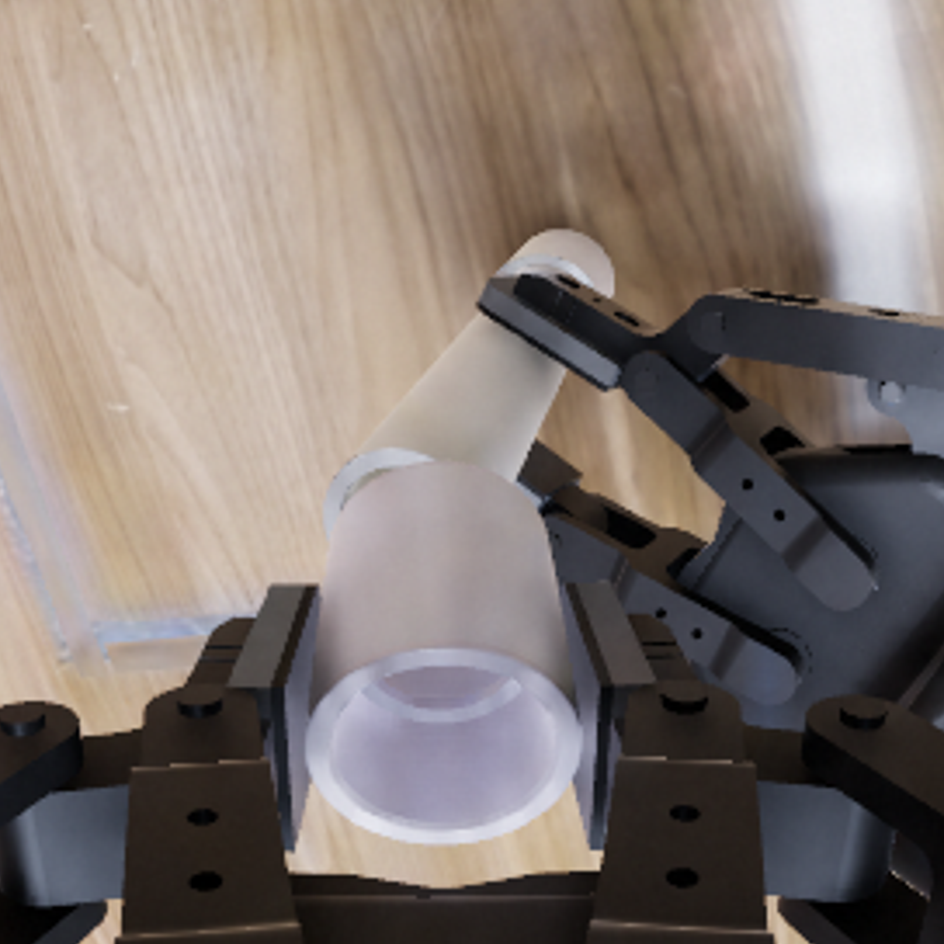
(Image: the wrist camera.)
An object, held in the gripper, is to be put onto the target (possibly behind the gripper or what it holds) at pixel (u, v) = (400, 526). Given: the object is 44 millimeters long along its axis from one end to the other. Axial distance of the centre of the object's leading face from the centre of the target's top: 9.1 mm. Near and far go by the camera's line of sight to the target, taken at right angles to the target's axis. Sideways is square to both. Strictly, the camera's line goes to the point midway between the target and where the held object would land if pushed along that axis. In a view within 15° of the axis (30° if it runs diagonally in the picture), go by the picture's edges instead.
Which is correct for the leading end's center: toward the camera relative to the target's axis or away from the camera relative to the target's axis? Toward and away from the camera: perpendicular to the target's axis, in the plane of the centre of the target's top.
toward
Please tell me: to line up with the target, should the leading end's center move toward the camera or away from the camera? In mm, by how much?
away, 4.4 mm
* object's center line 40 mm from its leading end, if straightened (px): (358, 697)
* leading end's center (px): (439, 555)
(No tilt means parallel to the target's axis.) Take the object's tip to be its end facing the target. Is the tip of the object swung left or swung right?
It's swung left.
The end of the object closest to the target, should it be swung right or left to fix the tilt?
It should be swung right.
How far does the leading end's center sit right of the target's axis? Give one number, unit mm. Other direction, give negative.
7.6
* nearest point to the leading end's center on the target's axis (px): (383, 550)
